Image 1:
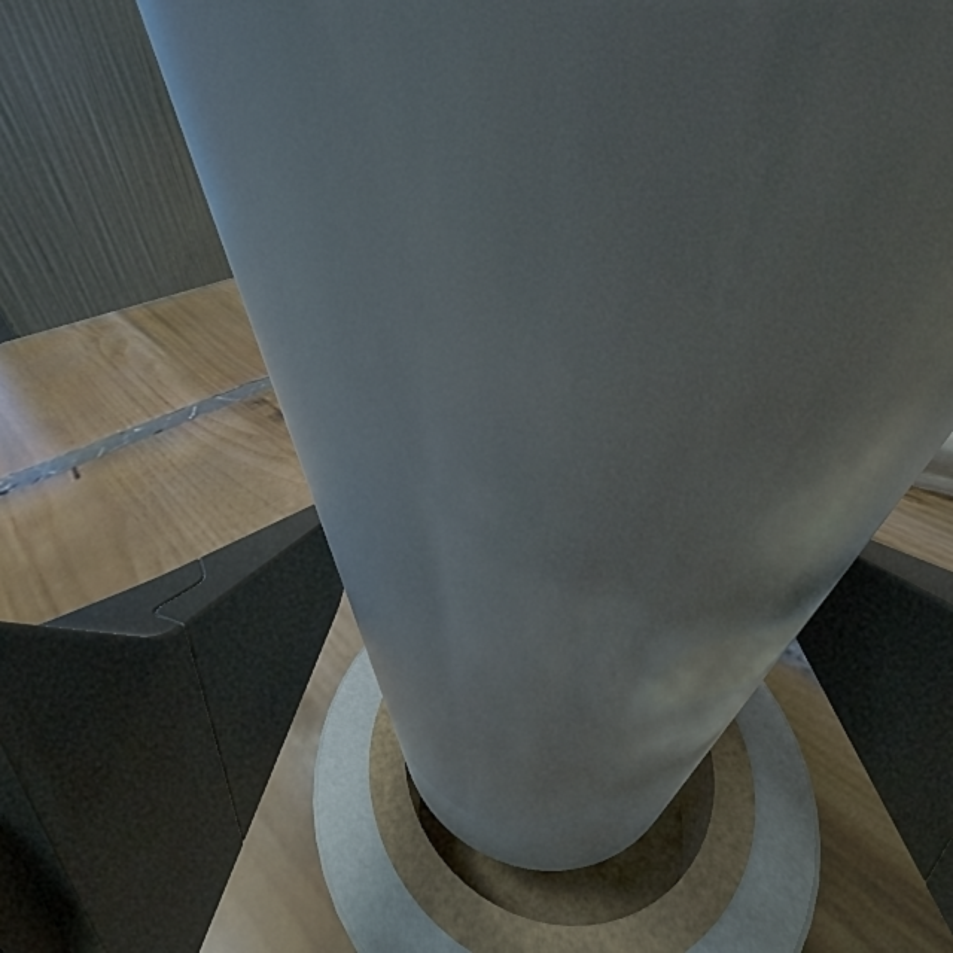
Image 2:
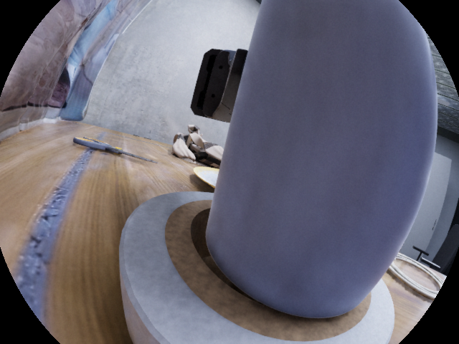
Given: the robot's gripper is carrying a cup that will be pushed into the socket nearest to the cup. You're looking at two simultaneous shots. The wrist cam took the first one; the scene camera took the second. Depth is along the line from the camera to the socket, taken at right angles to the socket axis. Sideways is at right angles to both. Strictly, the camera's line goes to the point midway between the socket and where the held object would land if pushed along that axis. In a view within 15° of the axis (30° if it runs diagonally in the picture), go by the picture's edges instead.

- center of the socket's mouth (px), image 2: (279, 243)
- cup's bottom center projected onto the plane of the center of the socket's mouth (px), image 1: (537, 714)
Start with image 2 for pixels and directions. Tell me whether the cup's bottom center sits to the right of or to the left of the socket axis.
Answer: right
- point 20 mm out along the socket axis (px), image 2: (297, 202)
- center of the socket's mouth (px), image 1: (555, 737)
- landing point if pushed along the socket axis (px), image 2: (290, 252)
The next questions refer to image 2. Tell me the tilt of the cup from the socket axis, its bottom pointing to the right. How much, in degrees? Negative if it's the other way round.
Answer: 1
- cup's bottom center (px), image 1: (537, 712)
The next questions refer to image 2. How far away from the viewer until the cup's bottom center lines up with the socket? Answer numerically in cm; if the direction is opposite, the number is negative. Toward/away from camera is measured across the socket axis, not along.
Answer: 0.38
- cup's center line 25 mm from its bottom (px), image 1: (543, 659)
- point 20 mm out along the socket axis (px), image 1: (560, 696)
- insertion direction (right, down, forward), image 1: [0.03, 0.78, 0.63]
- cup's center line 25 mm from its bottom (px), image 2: (316, 194)
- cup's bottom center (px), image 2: (291, 250)
